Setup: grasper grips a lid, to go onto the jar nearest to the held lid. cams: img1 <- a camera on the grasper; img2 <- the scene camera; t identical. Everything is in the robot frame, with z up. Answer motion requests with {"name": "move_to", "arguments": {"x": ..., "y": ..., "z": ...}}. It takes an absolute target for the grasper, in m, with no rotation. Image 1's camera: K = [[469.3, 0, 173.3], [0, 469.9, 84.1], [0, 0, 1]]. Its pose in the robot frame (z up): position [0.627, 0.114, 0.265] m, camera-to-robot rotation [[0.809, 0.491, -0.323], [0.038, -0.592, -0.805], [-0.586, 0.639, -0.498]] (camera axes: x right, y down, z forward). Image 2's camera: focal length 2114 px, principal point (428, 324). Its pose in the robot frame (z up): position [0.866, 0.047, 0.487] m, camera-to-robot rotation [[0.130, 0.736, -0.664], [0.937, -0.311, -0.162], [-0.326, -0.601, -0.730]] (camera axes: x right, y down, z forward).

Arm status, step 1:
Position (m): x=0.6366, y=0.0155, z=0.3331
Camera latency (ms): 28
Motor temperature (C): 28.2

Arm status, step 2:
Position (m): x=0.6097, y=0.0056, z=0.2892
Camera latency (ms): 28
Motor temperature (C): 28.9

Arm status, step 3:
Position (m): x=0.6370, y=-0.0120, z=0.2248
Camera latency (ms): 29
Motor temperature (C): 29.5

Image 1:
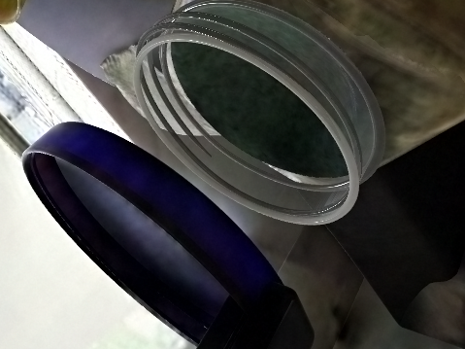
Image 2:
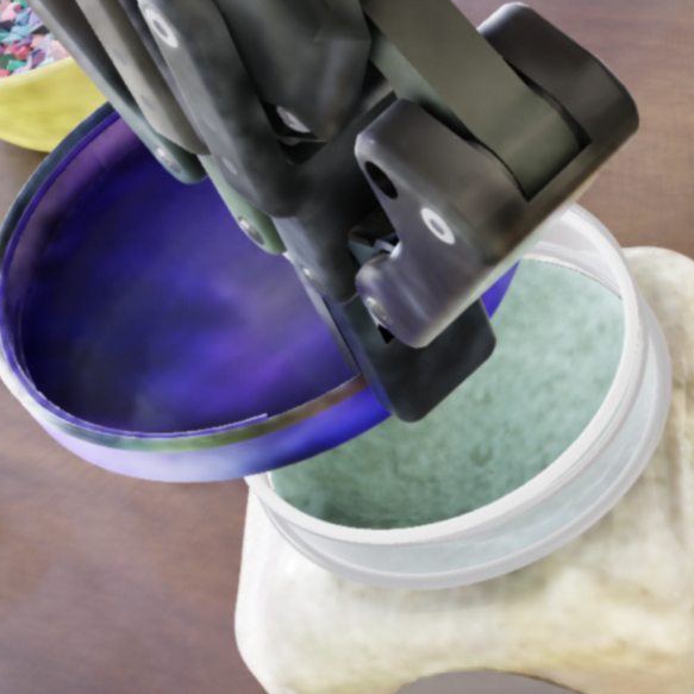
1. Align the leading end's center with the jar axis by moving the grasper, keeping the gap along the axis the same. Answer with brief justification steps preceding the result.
Now at x=0.6370, y=-0.0120, z=0.2248
Move by x=0.0034, y=0.0184, z=0.0000
x: 0.6370 + 0.0034 = 0.6404
y: -0.0120 + 0.0184 = 0.0064
z: 0.2248 + 0.0000 = 0.2248
=> {"name": "move_to", "arguments": {"x": 0.6404, "y": 0.0064, "z": 0.2248}}
